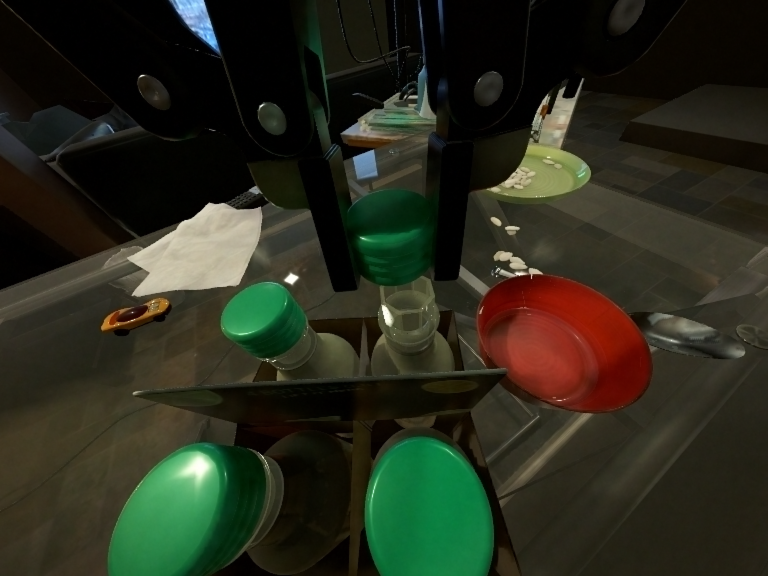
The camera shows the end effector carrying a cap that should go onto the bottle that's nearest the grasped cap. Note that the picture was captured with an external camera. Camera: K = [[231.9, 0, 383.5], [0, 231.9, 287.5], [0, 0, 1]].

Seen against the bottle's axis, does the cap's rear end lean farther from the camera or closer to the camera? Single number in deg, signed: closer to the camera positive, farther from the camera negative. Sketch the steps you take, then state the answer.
Lower end at [393, 257]
10 mm back along its center line: [390, 233]
If it were straight, that would be at [390, 232]
The difference has a component of 0.7 px closer to the camera
At about 2.12 px/mm, that's 0.7 / 2.12 = 0.3 mm
Its rear end leans asin(0.3 / 10) = 2° that way, so its lower end points farther from the camera
So: +2
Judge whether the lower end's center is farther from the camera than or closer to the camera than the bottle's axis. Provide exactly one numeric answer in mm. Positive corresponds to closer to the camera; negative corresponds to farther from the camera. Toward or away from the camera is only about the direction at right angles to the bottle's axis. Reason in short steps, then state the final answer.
Lower end at [393, 257], bottle at [406, 291]
Gap along the axis ≈ 12.9 mm
Pushed straight on, it lands at [396, 281]
Its miss has a component of 10.6 px farther from the camera
Scale that way ≈ 2.12 px/mm
Offset = 10.6 / 2.12 = 5.0 mm
So: -5.0
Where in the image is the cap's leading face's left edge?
[355, 261]
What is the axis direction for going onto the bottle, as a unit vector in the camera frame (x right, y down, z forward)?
[0.12, 0.62, 0.77]
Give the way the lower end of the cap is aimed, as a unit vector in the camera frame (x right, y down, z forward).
[0.11, 0.59, 0.80]
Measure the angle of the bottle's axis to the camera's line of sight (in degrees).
38°
